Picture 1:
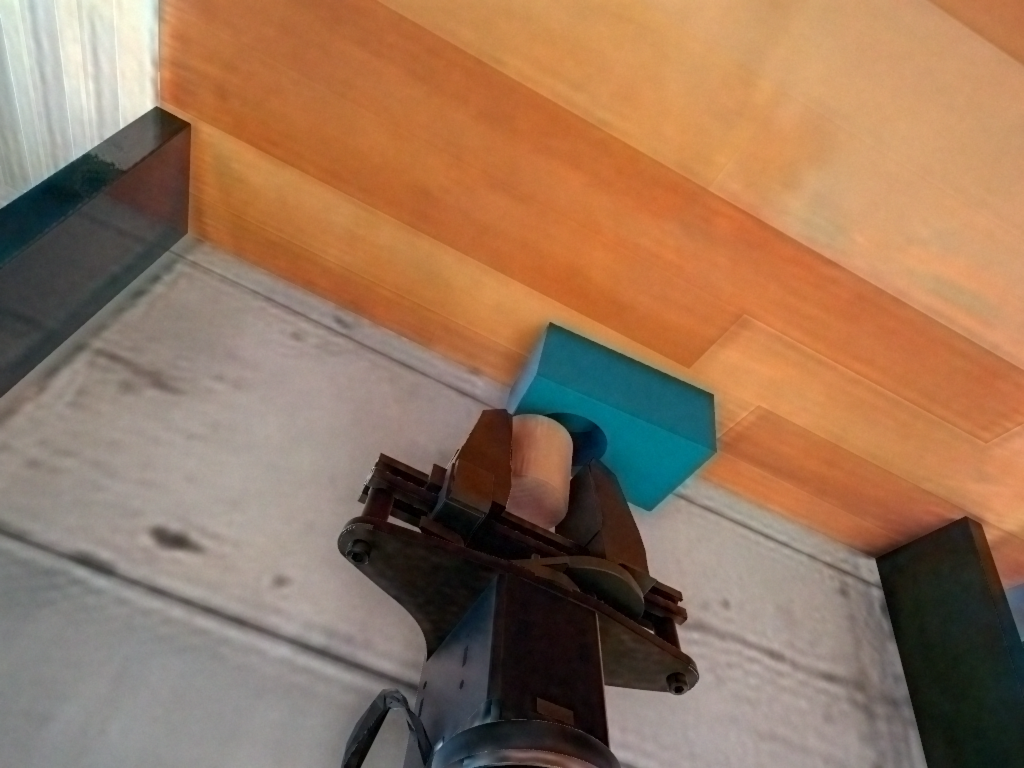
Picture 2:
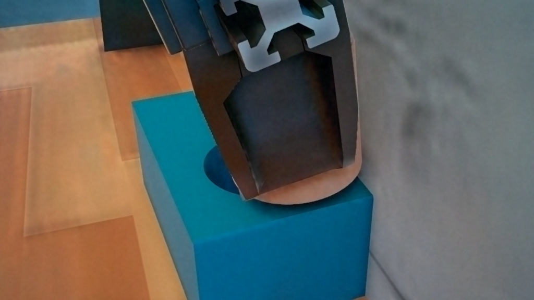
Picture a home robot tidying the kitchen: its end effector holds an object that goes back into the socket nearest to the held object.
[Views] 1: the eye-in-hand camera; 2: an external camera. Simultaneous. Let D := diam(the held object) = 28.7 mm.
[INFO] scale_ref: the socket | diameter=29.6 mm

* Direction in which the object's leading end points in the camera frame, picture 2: [0.13, 0.84, 0.52]
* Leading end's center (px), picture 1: [533, 442]
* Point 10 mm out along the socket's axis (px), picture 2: [264, 124]
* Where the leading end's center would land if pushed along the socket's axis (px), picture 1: [535, 433]
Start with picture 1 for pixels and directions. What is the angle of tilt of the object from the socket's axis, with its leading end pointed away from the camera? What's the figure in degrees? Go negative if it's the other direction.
+6
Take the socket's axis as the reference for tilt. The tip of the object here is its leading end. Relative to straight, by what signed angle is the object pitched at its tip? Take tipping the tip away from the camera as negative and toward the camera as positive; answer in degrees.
-6°
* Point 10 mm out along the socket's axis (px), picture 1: [562, 461]
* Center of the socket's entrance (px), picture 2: [265, 161]
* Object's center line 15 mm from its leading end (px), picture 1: [528, 473]
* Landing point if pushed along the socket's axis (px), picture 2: [296, 183]
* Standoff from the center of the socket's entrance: 4.6 mm
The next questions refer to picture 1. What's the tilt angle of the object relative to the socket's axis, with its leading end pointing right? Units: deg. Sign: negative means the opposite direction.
-3
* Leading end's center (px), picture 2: [296, 166]
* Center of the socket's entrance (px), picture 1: [566, 440]
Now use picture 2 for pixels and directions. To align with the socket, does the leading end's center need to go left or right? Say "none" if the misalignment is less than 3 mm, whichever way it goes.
Left
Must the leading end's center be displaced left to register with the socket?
Yes
